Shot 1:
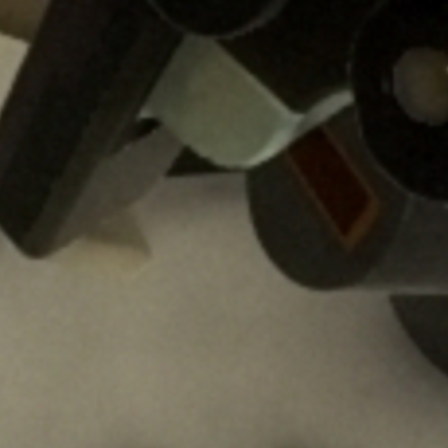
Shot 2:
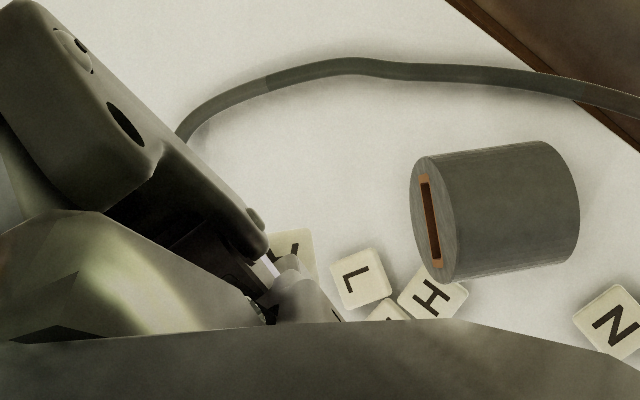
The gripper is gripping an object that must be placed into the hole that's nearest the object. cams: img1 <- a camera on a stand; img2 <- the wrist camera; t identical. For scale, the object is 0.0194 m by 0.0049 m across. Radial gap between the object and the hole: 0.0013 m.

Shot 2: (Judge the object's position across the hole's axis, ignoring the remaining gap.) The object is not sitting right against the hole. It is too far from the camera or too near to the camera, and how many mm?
Too far from the camera, by 6.8 mm.
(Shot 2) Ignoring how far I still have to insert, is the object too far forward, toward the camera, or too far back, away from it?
It's too far back.
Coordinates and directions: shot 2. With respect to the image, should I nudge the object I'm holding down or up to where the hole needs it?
up
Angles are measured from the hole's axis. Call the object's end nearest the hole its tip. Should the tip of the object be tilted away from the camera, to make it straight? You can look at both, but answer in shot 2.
No
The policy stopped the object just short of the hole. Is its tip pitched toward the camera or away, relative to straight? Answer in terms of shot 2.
Its tip is pitched away from the camera.
